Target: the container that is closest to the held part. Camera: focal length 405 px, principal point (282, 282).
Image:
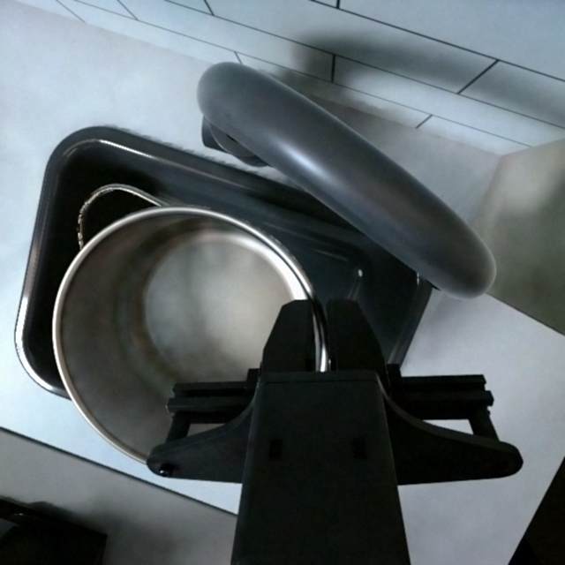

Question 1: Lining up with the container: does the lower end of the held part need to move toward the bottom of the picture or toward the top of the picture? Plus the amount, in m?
0.0083 m down

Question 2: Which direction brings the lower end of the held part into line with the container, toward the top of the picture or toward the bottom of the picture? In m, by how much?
0.0083 m down

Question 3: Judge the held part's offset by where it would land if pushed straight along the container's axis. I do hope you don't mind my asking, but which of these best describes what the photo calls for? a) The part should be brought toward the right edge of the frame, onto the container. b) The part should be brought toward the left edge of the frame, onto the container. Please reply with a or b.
b

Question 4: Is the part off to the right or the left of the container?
It's off to the right.

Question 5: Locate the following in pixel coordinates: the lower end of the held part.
(218, 316)

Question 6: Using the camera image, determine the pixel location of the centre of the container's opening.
(208, 317)

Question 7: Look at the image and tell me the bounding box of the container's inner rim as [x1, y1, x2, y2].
[16, 128, 435, 488]

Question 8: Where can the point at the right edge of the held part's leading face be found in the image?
(305, 318)

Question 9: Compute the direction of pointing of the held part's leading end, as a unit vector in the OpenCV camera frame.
[0.11, -0.19, 0.97]

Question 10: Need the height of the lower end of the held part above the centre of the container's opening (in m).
0.0265

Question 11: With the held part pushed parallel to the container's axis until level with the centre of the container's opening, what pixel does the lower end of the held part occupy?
(229, 304)

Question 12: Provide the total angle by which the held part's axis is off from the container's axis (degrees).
1
